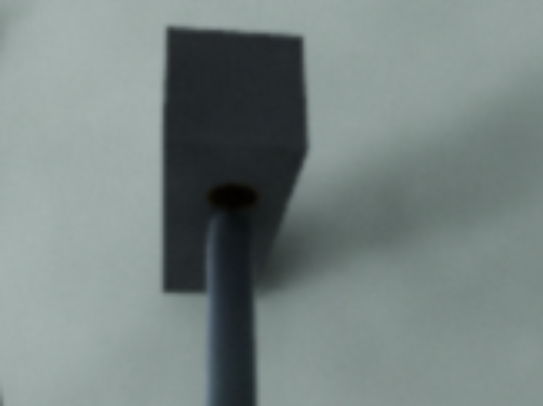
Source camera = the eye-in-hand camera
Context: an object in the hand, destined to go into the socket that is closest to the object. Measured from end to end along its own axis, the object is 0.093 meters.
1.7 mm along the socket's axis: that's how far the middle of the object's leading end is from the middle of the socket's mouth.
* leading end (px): (230, 222)
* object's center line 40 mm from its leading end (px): (230, 385)
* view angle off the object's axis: 49 degrees
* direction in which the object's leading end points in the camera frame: [0.00, -0.83, 0.56]
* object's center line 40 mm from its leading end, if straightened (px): (231, 401)
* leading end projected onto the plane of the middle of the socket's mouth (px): (230, 215)
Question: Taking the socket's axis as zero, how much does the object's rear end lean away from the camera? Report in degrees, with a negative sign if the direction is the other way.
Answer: -13
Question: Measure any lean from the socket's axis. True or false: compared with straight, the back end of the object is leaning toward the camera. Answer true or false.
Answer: true
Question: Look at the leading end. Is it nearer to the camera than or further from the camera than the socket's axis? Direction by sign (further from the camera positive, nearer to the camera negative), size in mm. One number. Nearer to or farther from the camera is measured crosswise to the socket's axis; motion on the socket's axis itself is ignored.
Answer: 8
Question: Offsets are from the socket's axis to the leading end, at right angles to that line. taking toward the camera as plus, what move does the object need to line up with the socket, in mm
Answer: +8 mm
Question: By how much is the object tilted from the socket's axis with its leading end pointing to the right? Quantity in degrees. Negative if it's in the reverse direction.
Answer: 0
